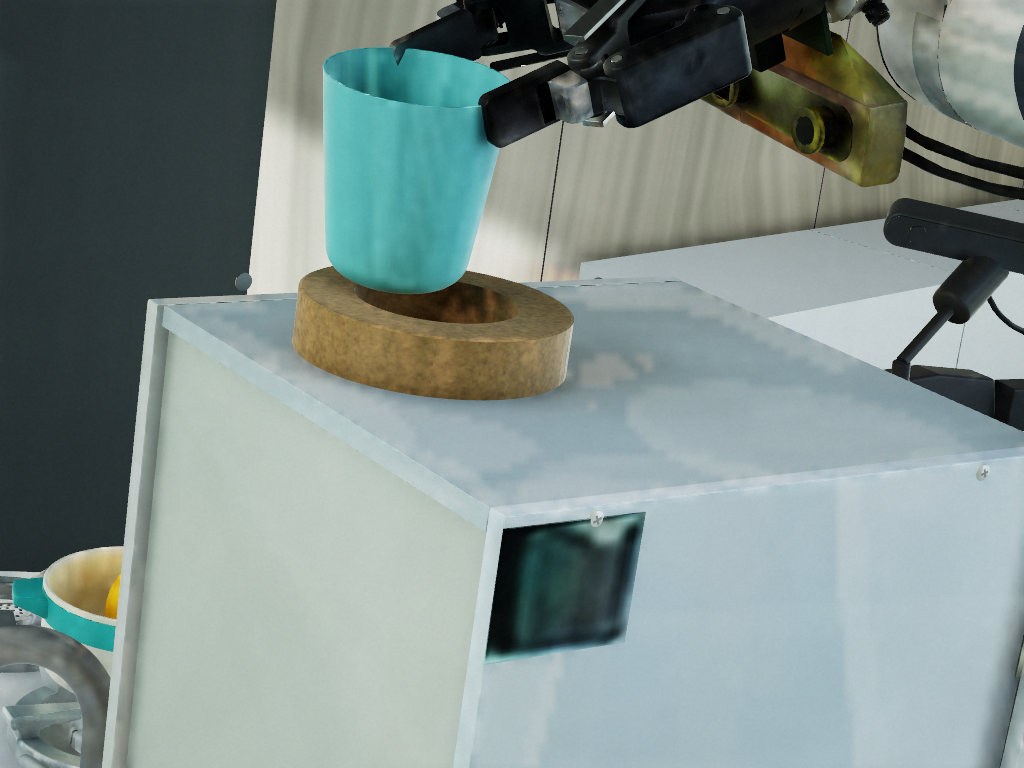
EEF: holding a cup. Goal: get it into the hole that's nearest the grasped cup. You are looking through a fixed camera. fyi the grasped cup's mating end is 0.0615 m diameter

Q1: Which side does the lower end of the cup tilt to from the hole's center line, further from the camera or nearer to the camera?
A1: Further

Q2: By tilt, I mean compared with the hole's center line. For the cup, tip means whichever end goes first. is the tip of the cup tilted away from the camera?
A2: yes

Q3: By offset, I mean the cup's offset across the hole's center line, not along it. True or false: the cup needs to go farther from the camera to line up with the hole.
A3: False

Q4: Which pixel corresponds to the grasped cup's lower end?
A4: (394, 274)

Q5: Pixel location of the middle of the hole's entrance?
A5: (437, 299)

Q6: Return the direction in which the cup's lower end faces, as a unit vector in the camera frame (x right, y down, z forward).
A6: [-0.13, 0.90, 0.40]

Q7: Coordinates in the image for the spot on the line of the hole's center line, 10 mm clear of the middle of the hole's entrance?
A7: (440, 275)

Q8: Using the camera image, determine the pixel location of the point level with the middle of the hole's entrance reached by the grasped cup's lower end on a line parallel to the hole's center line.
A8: (393, 283)
